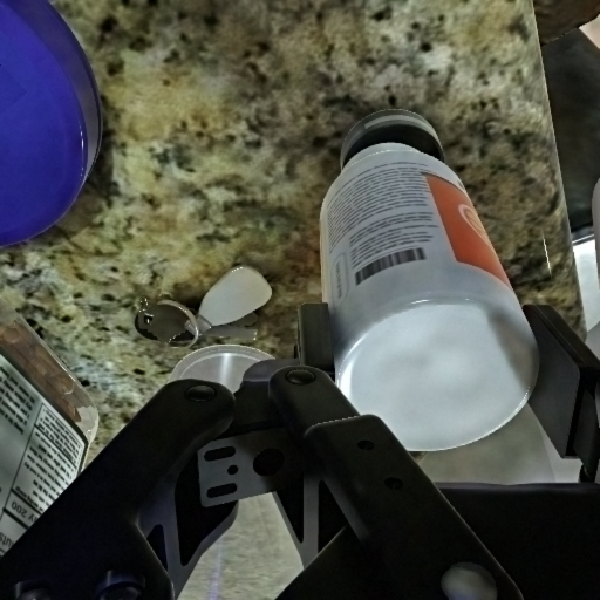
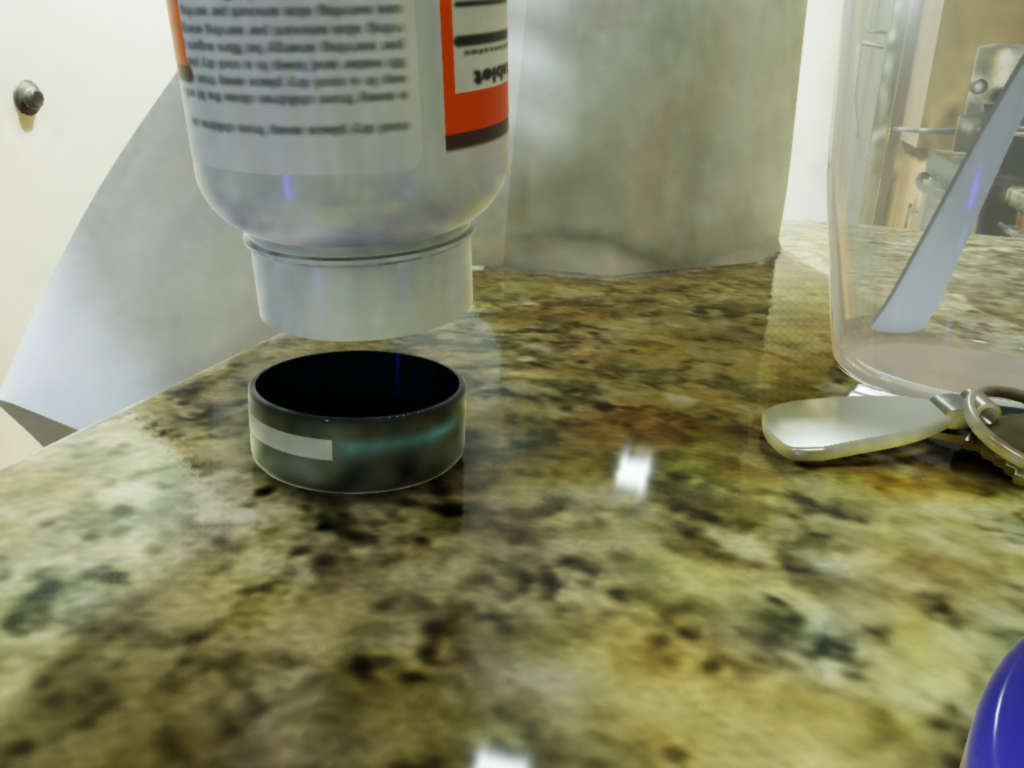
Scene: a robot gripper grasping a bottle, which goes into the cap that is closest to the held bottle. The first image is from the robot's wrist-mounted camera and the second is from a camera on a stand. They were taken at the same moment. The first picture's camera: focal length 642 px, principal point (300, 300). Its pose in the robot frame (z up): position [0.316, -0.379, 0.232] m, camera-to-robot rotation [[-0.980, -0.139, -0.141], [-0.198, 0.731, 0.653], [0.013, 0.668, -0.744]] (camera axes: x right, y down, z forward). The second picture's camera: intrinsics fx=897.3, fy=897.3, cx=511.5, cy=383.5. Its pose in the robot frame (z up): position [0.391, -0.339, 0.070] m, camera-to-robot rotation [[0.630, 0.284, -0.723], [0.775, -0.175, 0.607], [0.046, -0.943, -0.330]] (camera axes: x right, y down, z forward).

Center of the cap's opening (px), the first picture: (393, 171)
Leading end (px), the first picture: (386, 190)
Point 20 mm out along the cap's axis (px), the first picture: (400, 200)
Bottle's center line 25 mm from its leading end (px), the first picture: (394, 223)
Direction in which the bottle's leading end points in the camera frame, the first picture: [0.00, -0.58, 0.82]
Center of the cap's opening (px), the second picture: (359, 380)
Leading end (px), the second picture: (367, 301)
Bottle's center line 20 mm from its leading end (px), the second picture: (357, 187)
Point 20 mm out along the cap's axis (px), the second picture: (358, 275)
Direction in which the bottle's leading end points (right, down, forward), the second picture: [0.02, 0.91, 0.42]
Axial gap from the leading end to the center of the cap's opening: 16.3 mm
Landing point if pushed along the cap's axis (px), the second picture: (368, 389)
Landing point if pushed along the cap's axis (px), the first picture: (381, 167)
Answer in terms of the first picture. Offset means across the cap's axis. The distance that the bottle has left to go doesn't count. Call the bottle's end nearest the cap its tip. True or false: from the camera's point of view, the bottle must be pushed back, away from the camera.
True
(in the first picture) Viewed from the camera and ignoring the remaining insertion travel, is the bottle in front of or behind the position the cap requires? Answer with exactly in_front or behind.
in_front
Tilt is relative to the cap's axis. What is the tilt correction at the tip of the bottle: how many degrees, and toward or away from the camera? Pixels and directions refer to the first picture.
7° toward the camera
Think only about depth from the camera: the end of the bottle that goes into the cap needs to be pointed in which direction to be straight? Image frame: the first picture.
Toward the camera
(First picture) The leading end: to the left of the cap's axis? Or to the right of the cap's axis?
Left
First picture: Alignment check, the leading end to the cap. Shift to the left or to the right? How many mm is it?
3.9 mm right
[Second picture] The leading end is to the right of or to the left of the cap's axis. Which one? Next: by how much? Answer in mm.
1.7 mm right
